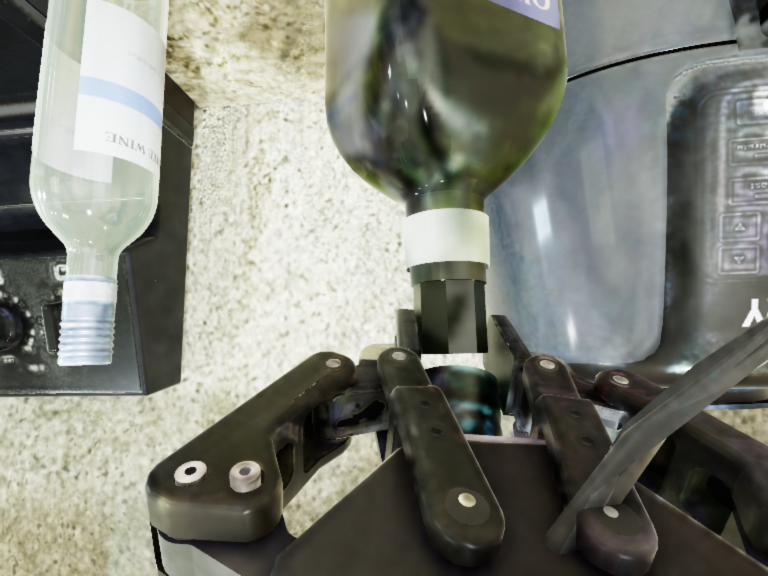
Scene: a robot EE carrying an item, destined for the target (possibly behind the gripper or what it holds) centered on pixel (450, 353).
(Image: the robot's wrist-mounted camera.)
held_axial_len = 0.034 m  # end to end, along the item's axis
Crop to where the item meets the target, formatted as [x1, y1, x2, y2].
[390, 330, 520, 460]
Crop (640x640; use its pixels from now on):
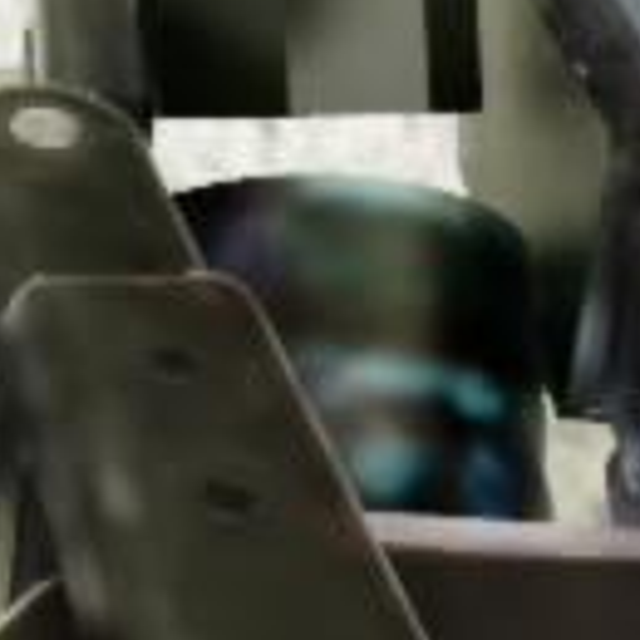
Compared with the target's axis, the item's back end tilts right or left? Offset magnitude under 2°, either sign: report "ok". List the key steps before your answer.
Leading end at (310, 262)
10 mm back along its center line: (316, 398)
If it were straight, that would be at (317, 404)
The difference has a component of 0.1 px left
At about 14.26 px/mm, that's 0.1 / 14.26 = 0.0 mm
Its back end leans asin(0.0 / 10) = 0° that way
=> ok
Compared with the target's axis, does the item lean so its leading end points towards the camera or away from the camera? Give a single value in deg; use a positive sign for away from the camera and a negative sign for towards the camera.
27
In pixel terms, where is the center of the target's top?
(300, 115)
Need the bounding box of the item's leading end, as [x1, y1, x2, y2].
[97, 172, 528, 339]
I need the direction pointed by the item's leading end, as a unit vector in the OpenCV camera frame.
[0.05, -0.82, 0.57]
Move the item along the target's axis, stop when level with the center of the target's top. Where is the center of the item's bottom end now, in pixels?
(304, 115)
